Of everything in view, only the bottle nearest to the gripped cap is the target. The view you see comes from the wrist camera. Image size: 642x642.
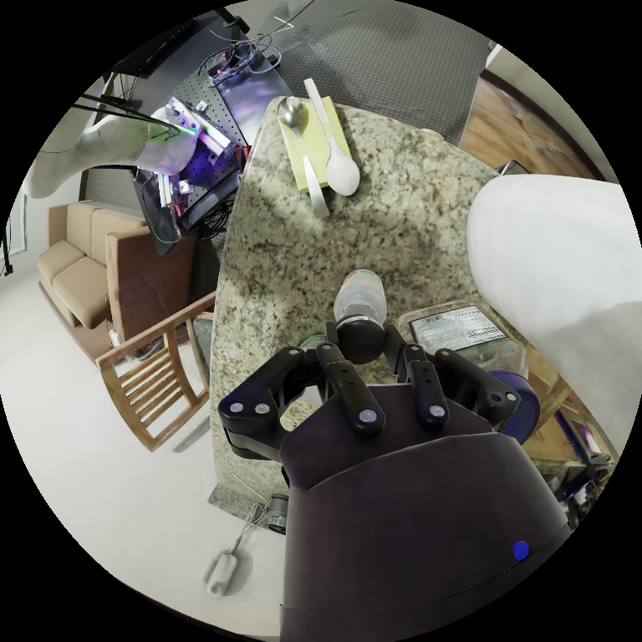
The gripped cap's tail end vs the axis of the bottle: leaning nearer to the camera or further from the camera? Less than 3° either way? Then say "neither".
Further
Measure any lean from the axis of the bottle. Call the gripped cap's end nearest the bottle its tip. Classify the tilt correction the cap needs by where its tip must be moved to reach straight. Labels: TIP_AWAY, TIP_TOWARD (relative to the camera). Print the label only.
TIP_AWAY
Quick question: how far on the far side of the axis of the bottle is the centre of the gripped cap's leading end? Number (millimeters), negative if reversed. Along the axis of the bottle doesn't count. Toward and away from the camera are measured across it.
3
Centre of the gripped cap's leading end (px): (357, 334)
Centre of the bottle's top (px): (358, 320)
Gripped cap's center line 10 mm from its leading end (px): (359, 342)
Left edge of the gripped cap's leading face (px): (331, 333)
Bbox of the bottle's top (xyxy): [340, 303, 377, 337]
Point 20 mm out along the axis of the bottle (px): (357, 331)
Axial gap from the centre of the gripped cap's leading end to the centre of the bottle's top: 19 mm
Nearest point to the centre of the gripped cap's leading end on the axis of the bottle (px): (357, 330)
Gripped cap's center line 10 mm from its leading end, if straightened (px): (357, 340)
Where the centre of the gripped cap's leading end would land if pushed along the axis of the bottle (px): (359, 324)
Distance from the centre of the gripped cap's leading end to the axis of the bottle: 3 mm
